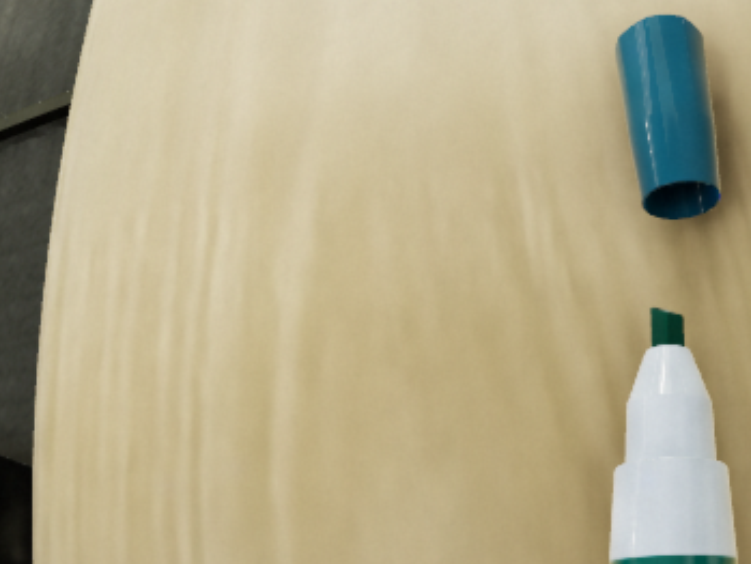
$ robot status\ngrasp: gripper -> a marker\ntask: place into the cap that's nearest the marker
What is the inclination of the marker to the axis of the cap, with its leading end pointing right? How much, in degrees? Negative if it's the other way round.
5

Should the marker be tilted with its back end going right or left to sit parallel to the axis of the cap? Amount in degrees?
Right, 5°

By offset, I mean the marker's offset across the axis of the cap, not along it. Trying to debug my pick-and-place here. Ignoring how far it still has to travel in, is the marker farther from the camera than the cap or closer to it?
Closer

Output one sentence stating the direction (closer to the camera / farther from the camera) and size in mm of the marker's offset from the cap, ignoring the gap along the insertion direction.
The marker is 15 mm closer to the camera.

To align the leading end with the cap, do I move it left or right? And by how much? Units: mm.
Right, 5 mm

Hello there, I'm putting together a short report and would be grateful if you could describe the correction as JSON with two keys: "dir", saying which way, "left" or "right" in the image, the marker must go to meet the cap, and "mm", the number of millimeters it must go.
{"dir": "right", "mm": 5}

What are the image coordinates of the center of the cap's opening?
(681,200)

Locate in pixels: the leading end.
(663,305)

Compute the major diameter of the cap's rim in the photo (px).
74 px

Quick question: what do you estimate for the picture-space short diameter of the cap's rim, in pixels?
36 px

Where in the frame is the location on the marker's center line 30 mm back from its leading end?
(668,508)

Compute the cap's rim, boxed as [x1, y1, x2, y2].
[644, 181, 718, 218]

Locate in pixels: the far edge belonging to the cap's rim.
(683,218)

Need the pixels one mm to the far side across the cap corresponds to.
2.8

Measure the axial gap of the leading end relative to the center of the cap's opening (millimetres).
25 mm

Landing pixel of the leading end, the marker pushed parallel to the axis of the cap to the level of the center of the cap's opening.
(645,158)

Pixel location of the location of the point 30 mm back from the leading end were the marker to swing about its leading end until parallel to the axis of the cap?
(688,507)

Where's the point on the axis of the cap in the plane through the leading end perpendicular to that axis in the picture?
(700,336)
